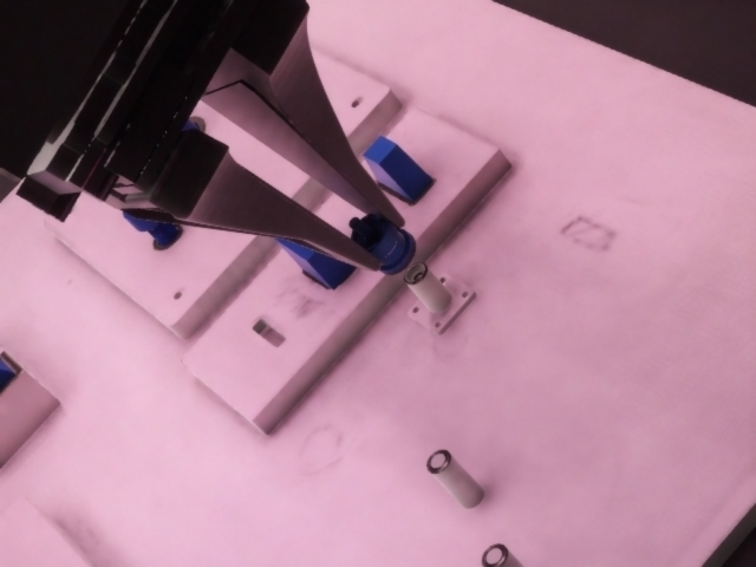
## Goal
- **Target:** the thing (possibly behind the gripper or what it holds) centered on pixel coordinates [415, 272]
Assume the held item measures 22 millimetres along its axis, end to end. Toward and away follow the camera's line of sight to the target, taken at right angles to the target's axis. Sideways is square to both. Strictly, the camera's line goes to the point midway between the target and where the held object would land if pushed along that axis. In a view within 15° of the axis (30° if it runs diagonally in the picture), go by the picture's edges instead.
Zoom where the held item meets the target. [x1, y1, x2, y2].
[310, 190, 440, 320]
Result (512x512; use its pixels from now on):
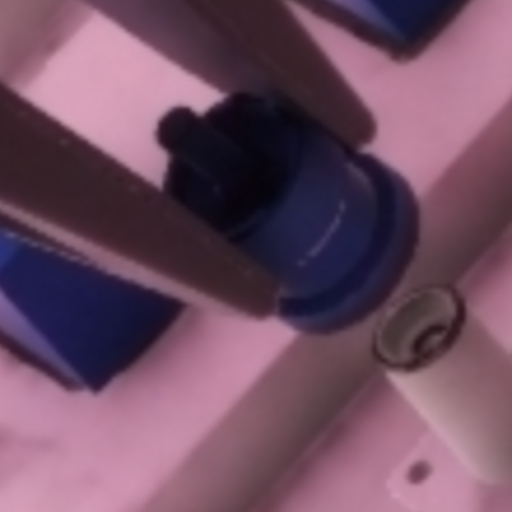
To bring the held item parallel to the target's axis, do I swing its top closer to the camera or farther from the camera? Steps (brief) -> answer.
Leading end at x=346, y=251
20 mm back along its center line: x=189, y=138
If it were straight, that would be at x=207, y=91
The difference has a component of 19.4 px closer to the camera
At about 8.06 px/mm, that's 19.4 / 8.06 = 2.4 mm
Its top leans asin(2.4 / 20) = 7° that way, so its leading end points farther from the camera
Final answer: Farther
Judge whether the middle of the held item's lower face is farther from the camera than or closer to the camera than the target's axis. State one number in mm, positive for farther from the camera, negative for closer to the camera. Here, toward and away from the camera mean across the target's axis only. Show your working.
Leading end at x=346, y=251, target at x=415, y=325
Gap along the axis ≈ 9.7 mm
Pushed straight on, it lands at x=411, y=327
Its miss has a component of 1.5 px farther from the camera
Scale that way ≈ 8.2 px/mm
Offset = 1.5 / 8.2 = 0.2 mm
Final answer: 0.2
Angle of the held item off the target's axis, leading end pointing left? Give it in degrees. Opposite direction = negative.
-9
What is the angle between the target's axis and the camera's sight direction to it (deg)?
51 degrees
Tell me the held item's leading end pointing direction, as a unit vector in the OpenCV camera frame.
[0.59, 0.41, 0.70]
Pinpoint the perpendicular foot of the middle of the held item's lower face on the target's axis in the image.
x=350, y=250
